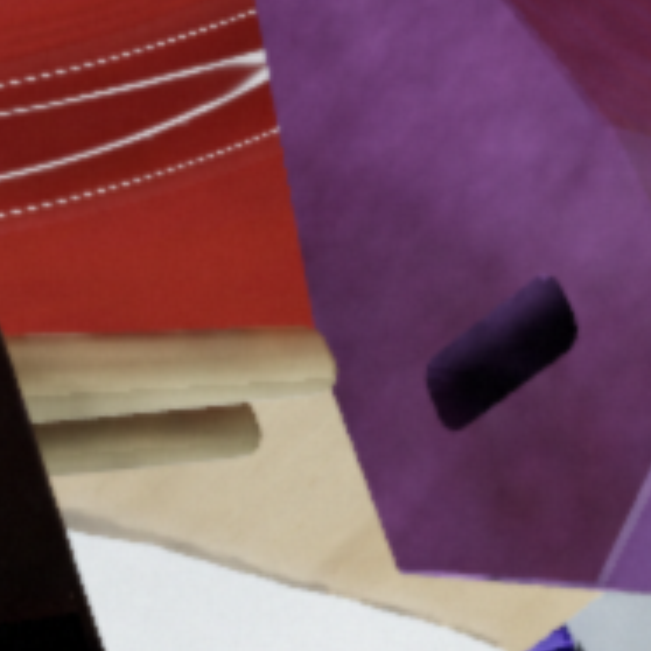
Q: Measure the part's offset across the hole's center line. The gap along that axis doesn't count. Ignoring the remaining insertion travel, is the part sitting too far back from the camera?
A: Yes.
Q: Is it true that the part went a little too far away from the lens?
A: Yes
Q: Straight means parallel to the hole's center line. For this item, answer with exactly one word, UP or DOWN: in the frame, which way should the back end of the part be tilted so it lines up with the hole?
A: UP
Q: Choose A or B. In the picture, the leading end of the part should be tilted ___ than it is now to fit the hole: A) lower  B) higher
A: A
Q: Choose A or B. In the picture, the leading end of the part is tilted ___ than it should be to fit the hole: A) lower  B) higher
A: B
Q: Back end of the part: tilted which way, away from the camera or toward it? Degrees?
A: Toward the camera, 3°
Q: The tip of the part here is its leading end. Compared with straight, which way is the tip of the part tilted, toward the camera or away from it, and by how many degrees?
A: Away from the camera, 3°
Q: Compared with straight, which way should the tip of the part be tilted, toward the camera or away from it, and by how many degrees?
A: Toward the camera, 3°
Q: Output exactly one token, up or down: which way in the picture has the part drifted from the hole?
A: down
